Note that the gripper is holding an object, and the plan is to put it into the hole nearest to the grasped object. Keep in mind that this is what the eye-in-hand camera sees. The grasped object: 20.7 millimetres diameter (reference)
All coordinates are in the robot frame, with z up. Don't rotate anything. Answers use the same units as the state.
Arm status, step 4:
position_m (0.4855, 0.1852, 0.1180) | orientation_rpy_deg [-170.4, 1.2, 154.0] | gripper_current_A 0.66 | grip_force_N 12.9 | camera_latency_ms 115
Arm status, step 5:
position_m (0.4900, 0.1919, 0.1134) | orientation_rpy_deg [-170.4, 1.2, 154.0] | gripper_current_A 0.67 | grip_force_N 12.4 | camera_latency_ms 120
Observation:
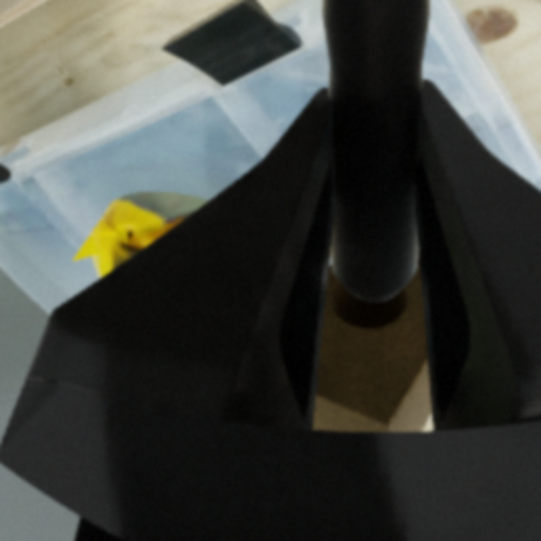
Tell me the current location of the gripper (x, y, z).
(0.4900, 0.1919, 0.1134)
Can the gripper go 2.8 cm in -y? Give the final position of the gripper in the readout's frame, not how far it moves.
(0.4900, 0.1639, 0.1134)
